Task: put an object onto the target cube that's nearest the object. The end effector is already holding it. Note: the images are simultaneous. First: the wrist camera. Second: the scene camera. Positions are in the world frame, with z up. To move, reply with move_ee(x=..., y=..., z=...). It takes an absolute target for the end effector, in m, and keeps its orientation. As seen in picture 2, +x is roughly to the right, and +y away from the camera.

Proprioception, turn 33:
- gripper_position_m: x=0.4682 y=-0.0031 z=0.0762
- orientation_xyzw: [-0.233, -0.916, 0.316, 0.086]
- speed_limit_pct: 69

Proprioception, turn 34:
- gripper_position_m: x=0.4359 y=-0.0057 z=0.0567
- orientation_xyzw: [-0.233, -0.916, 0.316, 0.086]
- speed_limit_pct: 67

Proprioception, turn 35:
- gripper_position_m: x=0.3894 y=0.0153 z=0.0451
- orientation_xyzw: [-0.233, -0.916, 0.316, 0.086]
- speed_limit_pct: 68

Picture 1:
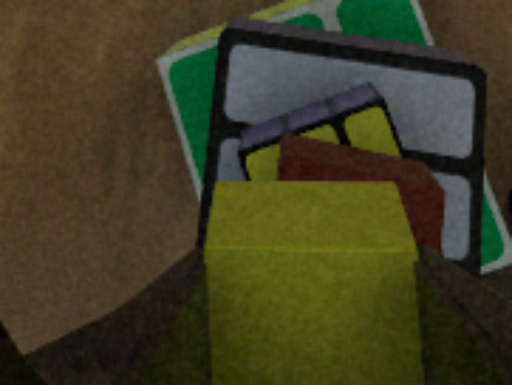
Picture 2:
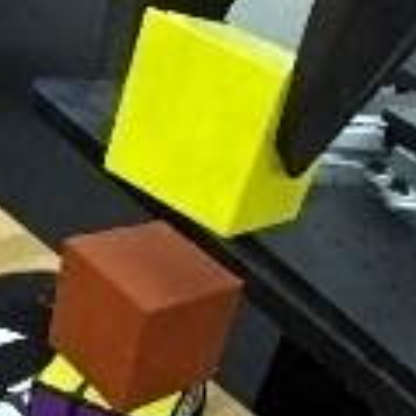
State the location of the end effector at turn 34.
x=0.4359 y=-0.0057 z=0.0567

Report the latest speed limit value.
68%
